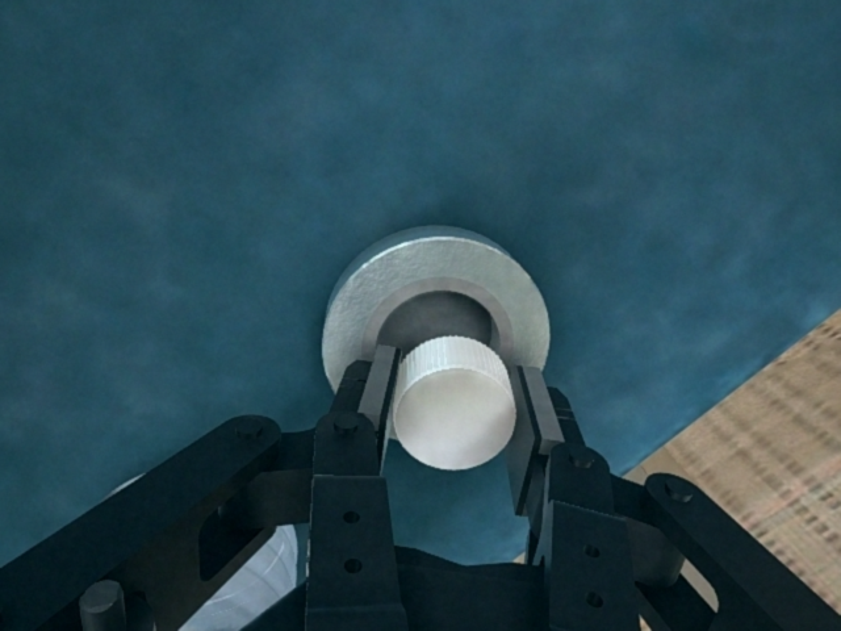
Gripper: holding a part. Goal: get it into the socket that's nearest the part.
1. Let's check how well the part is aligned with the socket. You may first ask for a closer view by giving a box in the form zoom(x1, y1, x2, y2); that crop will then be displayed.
zoom(250, 240, 570, 560)
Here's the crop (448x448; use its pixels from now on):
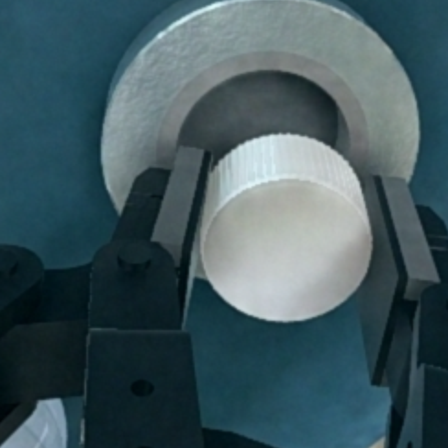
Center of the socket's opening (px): (263, 153)
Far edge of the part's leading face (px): (301, 271)
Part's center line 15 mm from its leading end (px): (286, 246)
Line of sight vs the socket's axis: 27°
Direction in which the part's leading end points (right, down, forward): [0.00, -0.38, 0.93]
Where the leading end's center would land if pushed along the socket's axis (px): (277, 191)
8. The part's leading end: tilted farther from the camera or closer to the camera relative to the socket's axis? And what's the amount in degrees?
Farther, 2°
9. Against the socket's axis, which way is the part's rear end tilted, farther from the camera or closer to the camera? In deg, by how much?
Closer, 2°
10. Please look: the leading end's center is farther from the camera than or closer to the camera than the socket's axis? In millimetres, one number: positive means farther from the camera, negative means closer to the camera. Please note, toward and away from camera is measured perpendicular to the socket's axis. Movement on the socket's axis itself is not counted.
10
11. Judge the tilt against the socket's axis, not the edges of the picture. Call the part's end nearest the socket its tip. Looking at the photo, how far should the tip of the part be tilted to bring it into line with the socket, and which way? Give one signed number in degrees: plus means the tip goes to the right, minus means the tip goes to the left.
-6°
